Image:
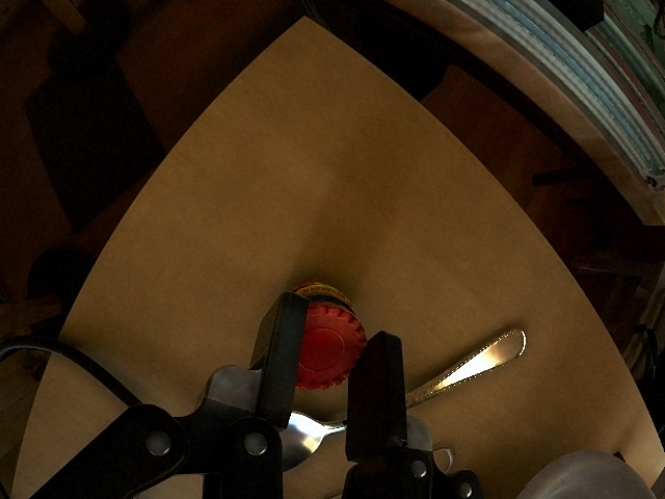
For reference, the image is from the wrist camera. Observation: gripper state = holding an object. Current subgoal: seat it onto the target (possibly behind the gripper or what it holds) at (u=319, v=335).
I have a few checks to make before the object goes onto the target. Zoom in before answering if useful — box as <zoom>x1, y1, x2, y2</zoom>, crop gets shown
<zoom>190, 270, 390, 470</zoom>
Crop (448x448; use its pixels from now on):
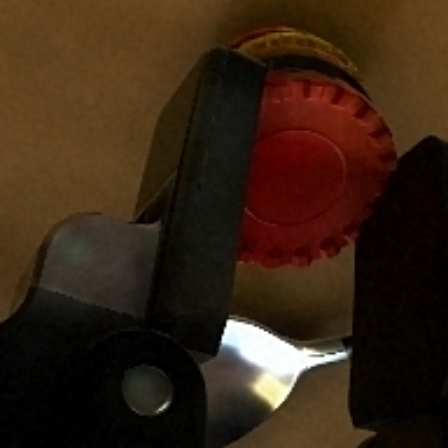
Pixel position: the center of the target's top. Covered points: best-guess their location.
(290, 145)
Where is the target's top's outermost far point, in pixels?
(320, 224)
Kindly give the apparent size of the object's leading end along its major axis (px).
209
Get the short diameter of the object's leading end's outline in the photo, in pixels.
179
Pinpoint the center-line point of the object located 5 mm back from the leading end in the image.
(293, 182)
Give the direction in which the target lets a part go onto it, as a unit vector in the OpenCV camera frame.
[-0.16, -0.05, 0.99]
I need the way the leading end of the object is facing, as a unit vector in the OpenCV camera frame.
[-0.21, -0.21, 0.96]
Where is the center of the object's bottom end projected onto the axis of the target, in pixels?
(302, 174)
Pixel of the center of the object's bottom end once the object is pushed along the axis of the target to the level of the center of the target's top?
(277, 138)
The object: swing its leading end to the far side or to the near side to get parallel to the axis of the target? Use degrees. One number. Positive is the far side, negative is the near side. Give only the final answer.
9.6
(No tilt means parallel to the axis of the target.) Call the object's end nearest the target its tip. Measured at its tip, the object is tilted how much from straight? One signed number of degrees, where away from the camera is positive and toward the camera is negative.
-9.6°
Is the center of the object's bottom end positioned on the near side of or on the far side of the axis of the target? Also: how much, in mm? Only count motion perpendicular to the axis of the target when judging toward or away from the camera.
2.1 mm to the near side
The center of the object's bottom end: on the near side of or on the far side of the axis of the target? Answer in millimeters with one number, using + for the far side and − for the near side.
-2.1
